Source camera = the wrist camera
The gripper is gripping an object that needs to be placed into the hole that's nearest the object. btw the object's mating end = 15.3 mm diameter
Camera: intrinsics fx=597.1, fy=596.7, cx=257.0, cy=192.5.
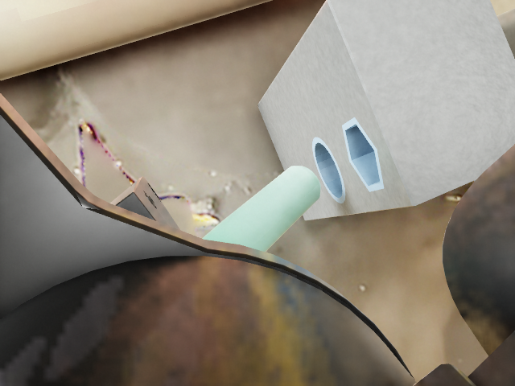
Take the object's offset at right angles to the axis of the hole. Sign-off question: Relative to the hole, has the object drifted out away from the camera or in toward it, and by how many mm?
In toward the camera, 5.8 mm
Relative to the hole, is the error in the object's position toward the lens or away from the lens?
Toward the lens
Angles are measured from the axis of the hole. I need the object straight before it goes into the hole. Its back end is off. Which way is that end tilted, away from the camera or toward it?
Toward the camera.
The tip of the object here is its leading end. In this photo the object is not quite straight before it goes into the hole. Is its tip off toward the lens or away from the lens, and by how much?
Away from the lens, 14.9°
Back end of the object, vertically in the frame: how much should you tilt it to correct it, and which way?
16.8°, up
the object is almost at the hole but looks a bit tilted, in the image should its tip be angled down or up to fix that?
its tip should be angled down.
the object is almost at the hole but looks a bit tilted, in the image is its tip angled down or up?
its tip is angled up.
